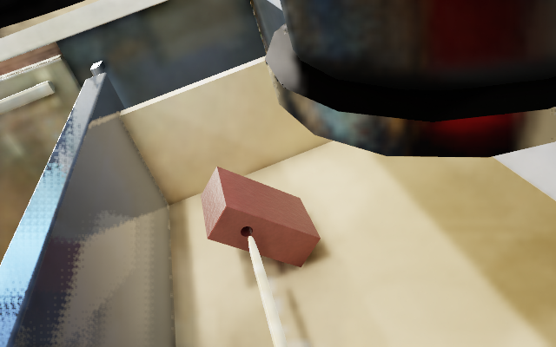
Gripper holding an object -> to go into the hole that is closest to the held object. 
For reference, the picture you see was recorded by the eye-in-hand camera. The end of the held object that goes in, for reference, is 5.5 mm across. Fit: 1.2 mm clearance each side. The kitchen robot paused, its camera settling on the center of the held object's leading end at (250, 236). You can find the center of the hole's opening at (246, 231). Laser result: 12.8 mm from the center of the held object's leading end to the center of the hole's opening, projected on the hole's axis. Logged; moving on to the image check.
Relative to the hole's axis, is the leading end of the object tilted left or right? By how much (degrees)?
0.3 degrees right
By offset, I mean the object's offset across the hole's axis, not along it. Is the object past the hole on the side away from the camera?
No
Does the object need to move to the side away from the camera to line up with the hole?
Yes
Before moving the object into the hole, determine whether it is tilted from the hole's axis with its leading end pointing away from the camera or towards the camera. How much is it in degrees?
0.1 degrees away
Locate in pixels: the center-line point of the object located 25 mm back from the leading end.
(257, 263)
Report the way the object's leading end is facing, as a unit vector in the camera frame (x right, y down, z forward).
[-0.22, -0.48, 0.85]
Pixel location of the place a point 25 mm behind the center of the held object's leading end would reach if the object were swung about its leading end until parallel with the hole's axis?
(257, 263)
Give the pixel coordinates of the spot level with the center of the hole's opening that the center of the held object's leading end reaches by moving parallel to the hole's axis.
(246, 224)
